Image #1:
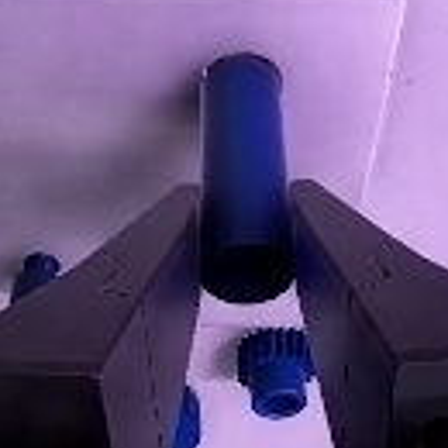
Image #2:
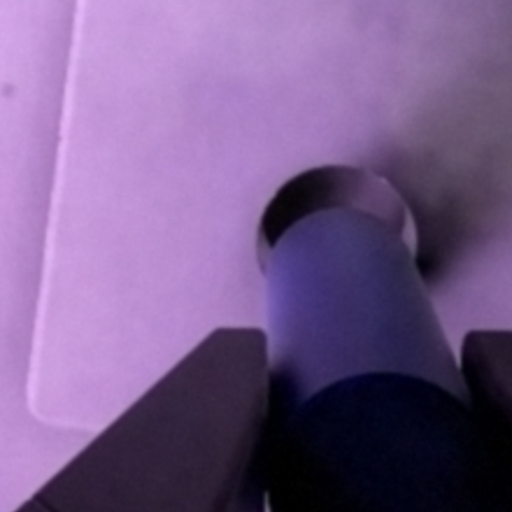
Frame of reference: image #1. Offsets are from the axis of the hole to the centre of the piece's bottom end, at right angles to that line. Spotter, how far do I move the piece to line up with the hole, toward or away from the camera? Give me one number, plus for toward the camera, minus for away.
-3.0 mm

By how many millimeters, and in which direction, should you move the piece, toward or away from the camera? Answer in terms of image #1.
3.0 mm away from the camera
